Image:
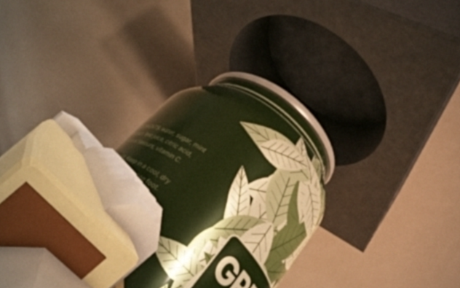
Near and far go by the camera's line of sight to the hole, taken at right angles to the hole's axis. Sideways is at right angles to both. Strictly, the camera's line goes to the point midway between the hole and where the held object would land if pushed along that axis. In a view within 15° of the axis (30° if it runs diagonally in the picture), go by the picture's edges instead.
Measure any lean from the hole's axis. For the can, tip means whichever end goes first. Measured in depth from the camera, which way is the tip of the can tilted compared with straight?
Toward the camera
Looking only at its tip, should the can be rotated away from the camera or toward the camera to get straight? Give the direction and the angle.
Away from the camera, 5°
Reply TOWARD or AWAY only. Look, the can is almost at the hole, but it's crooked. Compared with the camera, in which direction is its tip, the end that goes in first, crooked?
TOWARD
